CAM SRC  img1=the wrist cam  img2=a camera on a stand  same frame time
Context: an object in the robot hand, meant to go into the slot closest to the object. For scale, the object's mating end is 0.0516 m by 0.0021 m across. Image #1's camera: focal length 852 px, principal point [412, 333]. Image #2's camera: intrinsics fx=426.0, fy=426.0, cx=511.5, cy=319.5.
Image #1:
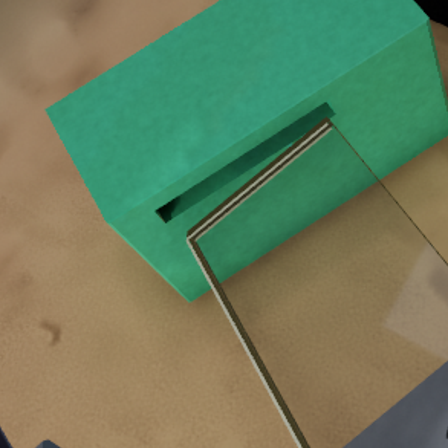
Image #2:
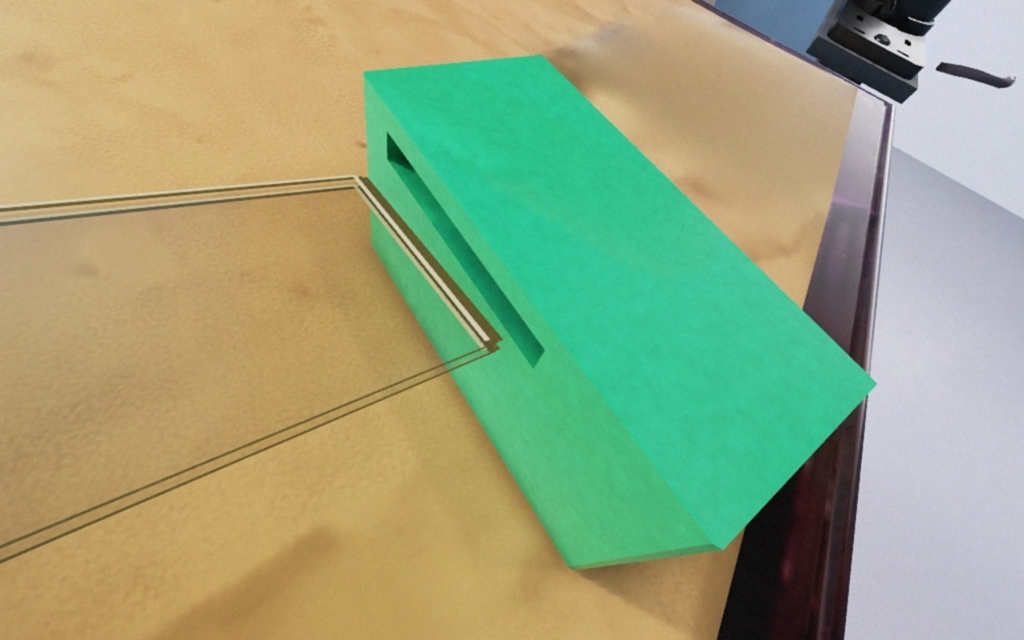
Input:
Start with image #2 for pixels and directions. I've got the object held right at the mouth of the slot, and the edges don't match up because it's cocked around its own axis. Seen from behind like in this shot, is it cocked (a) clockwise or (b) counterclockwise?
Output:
b
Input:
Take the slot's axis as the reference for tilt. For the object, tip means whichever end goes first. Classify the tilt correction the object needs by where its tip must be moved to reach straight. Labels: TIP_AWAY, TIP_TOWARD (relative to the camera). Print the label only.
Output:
TIP_TOWARD
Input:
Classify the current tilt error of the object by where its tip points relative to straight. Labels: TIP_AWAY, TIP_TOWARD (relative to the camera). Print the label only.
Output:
TIP_AWAY
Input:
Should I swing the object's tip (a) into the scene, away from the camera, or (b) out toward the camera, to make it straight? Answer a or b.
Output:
b
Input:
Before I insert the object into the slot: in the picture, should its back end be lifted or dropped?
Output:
Dropped
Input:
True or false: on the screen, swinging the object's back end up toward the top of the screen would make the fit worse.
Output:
True
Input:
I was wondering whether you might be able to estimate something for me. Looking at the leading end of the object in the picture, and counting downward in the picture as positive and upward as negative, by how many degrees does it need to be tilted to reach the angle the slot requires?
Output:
-5°
